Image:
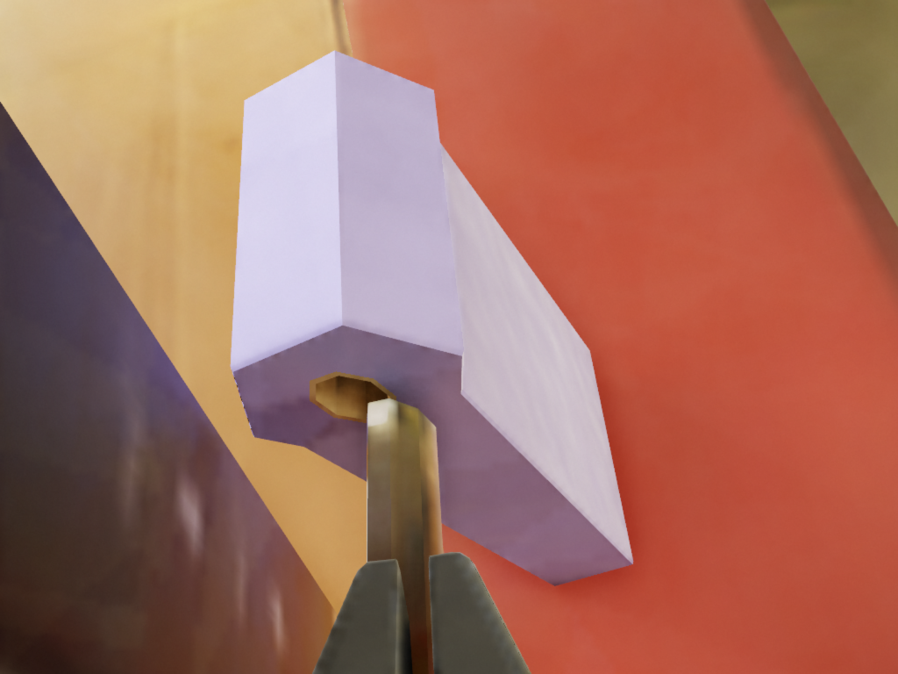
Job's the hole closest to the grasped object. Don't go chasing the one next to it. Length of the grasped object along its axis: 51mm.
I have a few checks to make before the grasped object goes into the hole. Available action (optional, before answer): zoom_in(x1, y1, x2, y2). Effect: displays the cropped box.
zoom_in(230, 230, 660, 660)
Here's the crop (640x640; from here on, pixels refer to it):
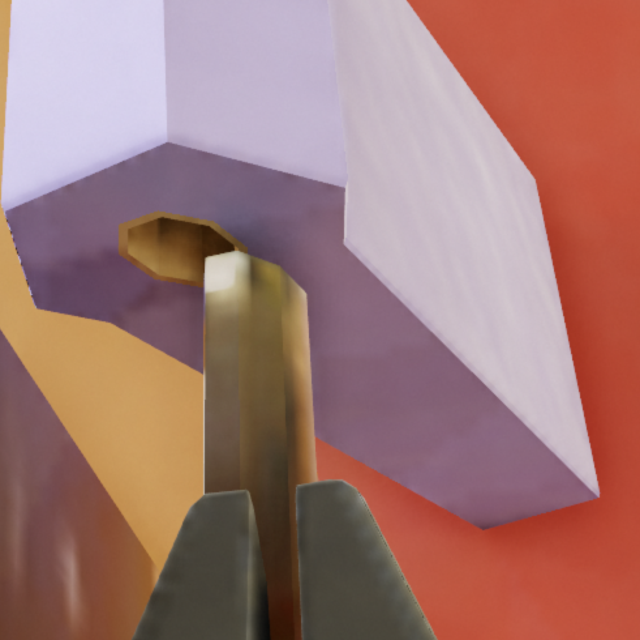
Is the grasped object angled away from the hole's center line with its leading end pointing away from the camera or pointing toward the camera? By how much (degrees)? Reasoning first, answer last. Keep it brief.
If it were straight, the grasped object would be seen about 60° from end-on
It's seen about 52° from end-on
Its tail end leans 60 - 52 = 8° toward the camera, so its leading end points away from the camera
Final answer: away, 8°
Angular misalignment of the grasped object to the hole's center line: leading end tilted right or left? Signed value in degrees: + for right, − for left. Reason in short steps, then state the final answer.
Leading end at (254, 281)
20 mm back along its center line: (261, 527)
If it were straight, that would be at (272, 544)
The difference has a component of 10.7 px left
At about 15.37 px/mm, that's 10.7 / 15.37 = 0.7 mm
Its tail end leans asin(0.7 / 20) = 2° that way, so its leading end points right
Final answer: 2
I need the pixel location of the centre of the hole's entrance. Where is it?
(183, 251)
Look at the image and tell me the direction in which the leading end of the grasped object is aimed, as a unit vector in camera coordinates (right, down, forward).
[-0.06, -0.73, 0.68]
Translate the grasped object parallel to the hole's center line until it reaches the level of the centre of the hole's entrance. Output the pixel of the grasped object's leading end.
(252, 247)
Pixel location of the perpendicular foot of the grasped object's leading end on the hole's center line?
(184, 285)
